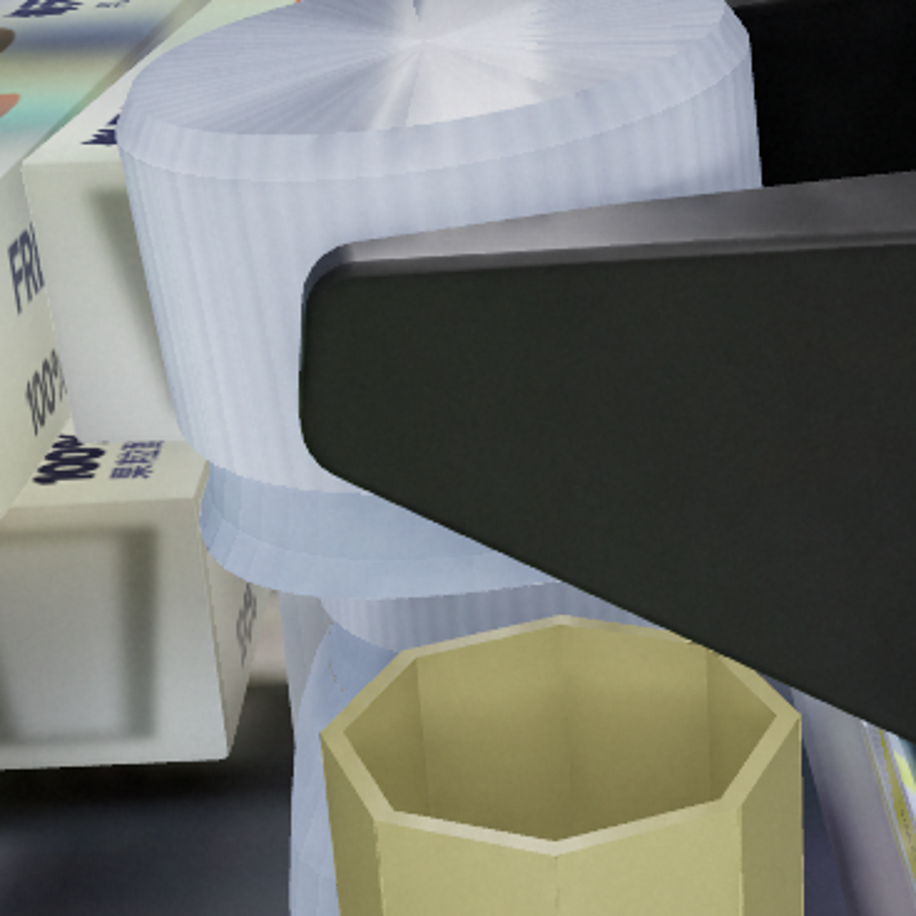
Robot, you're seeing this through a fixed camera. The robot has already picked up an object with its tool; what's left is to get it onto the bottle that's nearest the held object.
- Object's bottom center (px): (487, 456)
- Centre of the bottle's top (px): (558, 724)
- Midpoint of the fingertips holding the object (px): (285, 268)
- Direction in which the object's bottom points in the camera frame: [0.14, 0.89, 0.43]
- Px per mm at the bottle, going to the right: 15.3
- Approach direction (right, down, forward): [0.07, 0.91, 0.41]
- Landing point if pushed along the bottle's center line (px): (506, 719)
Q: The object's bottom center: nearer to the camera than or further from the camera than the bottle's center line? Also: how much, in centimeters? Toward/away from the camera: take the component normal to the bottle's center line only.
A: 0.10 cm further
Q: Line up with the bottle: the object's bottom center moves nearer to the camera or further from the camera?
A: Nearer
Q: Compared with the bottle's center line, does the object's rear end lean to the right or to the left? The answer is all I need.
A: Left
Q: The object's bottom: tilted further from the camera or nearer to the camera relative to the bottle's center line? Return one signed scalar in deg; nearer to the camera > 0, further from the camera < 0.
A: -1.4
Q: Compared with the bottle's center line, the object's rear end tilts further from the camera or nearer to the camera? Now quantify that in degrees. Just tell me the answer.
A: 1.4° nearer
